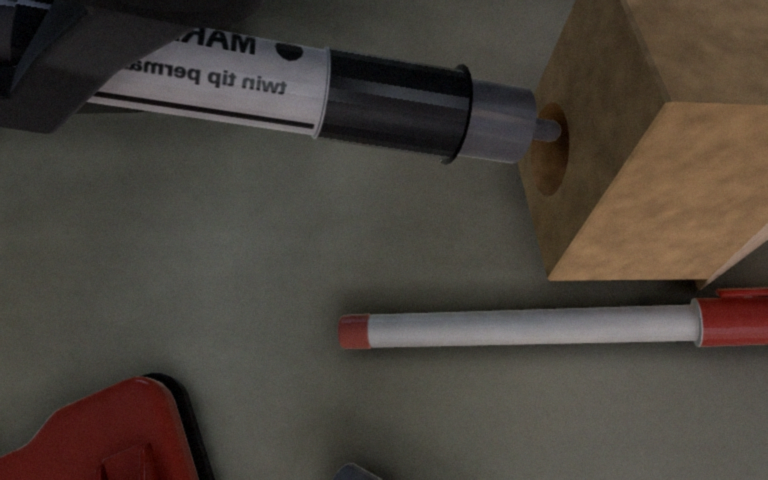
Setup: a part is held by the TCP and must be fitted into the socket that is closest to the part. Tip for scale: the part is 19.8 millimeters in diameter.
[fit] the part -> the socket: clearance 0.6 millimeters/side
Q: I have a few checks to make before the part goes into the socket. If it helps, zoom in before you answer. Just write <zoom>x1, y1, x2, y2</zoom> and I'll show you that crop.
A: <zoom>220, 0, 690, 470</zoom>
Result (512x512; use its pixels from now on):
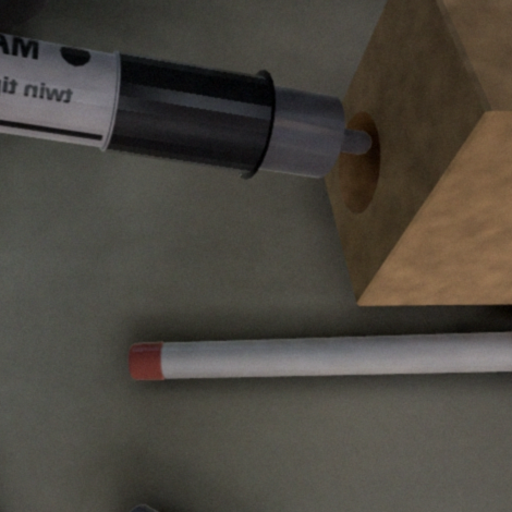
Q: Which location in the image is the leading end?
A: [370, 144]
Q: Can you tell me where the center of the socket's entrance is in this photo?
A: [358, 163]
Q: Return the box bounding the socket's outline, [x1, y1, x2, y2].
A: [338, 111, 380, 214]
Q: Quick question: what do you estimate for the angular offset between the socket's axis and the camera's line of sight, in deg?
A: 66.8
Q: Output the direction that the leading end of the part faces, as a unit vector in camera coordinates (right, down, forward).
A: [0.96, 0.10, 0.27]
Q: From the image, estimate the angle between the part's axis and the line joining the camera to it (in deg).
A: 61.6
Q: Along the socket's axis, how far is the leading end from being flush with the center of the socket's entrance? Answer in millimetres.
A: 2.5 mm
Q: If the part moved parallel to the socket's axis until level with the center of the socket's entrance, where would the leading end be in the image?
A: [382, 144]
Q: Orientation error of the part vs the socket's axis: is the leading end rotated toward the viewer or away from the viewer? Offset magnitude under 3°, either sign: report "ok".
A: Away
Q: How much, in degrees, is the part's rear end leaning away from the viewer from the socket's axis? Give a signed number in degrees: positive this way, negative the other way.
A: -4.7
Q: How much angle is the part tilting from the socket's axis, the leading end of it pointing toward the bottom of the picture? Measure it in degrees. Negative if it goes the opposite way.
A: 6.7
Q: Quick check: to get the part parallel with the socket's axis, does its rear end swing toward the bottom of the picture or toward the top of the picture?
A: Down
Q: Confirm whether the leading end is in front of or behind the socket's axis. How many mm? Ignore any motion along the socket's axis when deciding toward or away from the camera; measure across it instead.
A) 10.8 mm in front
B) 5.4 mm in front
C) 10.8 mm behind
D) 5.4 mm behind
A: A
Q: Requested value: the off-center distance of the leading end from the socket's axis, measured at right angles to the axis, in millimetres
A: 11.5
